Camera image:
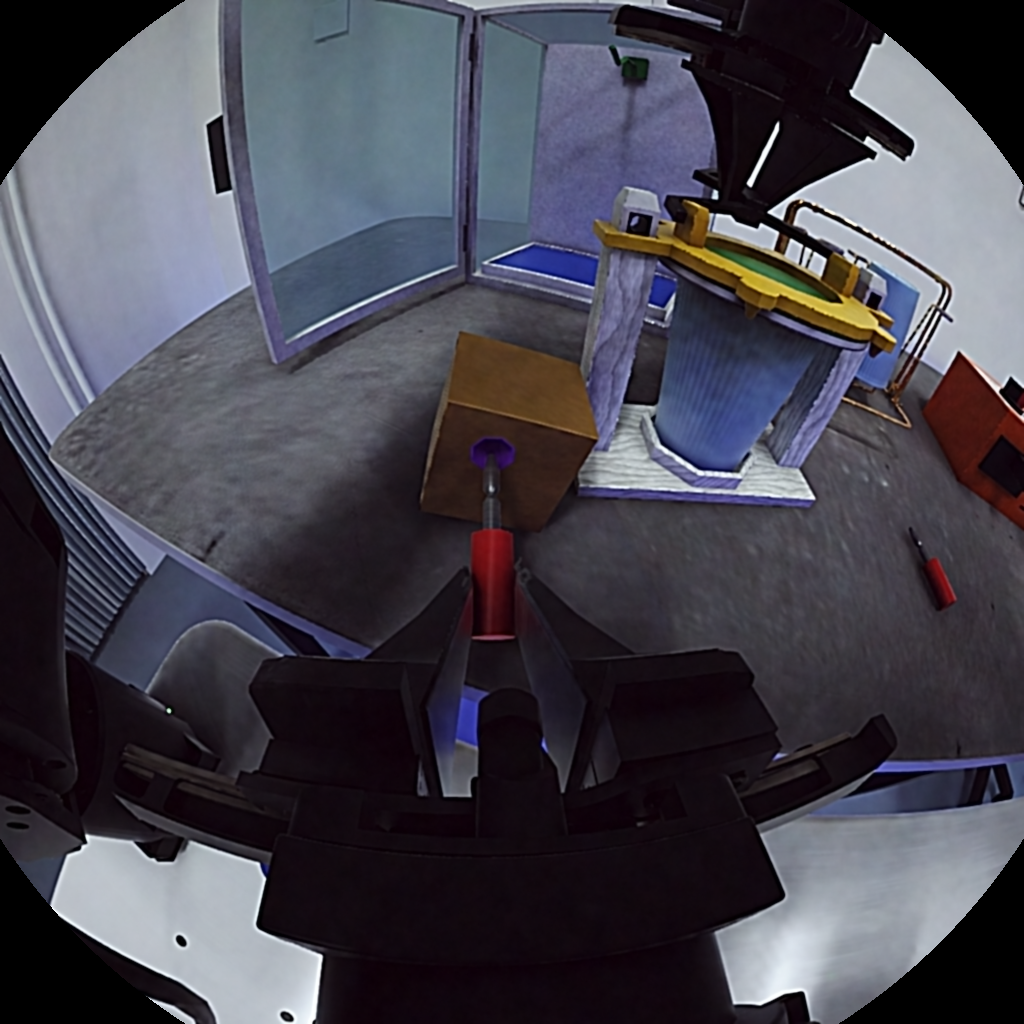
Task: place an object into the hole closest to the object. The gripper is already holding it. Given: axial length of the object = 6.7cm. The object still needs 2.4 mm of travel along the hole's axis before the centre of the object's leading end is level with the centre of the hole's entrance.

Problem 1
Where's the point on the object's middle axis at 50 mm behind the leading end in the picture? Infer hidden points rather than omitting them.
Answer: (492, 586)
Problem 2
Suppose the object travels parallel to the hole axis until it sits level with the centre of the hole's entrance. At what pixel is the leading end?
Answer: (491, 450)
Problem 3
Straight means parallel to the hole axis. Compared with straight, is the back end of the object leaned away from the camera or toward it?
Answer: Away from the camera
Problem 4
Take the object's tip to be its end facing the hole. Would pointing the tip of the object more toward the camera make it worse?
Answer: Yes
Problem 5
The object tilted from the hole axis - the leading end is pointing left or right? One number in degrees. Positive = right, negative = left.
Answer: -1
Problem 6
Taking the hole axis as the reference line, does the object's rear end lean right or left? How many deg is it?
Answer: Right, 1°
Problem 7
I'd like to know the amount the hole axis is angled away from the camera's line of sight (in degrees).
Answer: 43°
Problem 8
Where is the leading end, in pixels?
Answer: (491, 455)
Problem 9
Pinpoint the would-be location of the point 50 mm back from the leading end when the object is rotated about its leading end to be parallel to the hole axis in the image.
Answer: (489, 569)
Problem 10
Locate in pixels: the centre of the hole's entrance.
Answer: (492, 454)
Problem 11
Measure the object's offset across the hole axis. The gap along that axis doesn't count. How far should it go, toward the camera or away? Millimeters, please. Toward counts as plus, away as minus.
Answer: -1.8 mm
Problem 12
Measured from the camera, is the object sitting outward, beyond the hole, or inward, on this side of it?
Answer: Inward
